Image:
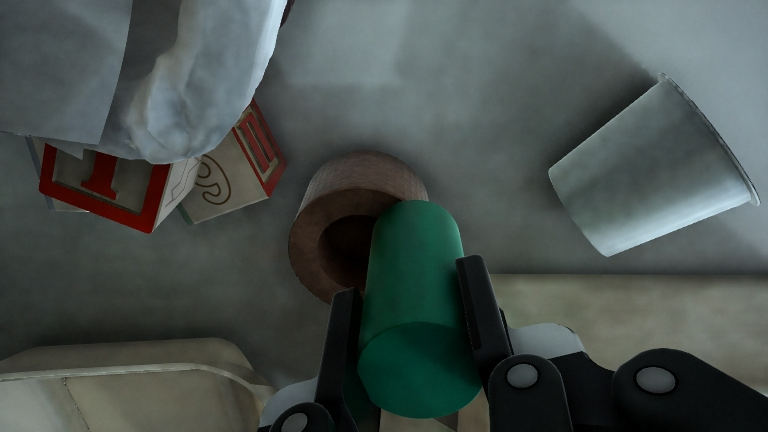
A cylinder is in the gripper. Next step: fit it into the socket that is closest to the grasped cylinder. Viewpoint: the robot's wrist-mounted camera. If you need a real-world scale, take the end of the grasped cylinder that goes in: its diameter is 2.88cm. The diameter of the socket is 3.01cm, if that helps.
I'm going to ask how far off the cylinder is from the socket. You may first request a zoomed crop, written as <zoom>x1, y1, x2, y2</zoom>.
<zoom>290, 90, 620, 420</zoom>
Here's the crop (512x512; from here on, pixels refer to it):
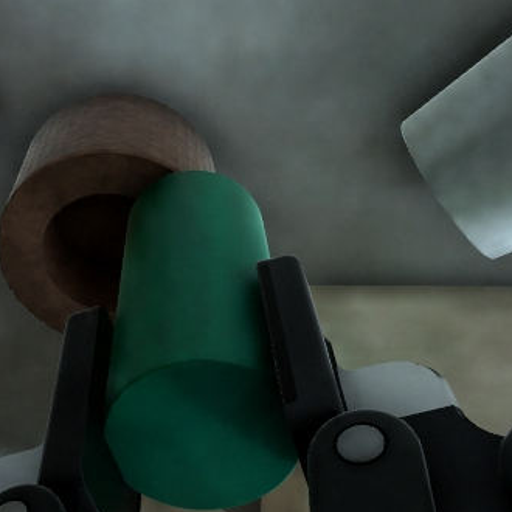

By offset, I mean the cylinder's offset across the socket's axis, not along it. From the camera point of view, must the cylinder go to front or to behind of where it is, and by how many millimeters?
To behind, 7.0 mm

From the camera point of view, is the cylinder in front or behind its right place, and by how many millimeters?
In front, 7.0 mm

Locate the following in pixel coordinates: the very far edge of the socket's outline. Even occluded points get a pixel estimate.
(110, 312)

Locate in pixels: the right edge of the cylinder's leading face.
(263, 232)

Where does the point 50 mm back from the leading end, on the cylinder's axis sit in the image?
(203, 393)

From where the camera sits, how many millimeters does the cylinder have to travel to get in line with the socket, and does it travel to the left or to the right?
17.9 mm, to the left

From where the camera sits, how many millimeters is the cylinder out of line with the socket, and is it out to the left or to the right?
17.9 mm, to the right

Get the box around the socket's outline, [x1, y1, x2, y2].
[41, 193, 179, 311]

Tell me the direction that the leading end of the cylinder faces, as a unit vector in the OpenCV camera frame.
[0.03, -0.46, 0.89]

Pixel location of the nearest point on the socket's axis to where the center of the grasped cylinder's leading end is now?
(110, 255)

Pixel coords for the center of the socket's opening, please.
(110, 254)

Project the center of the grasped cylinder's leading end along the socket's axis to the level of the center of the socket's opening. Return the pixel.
(195, 229)
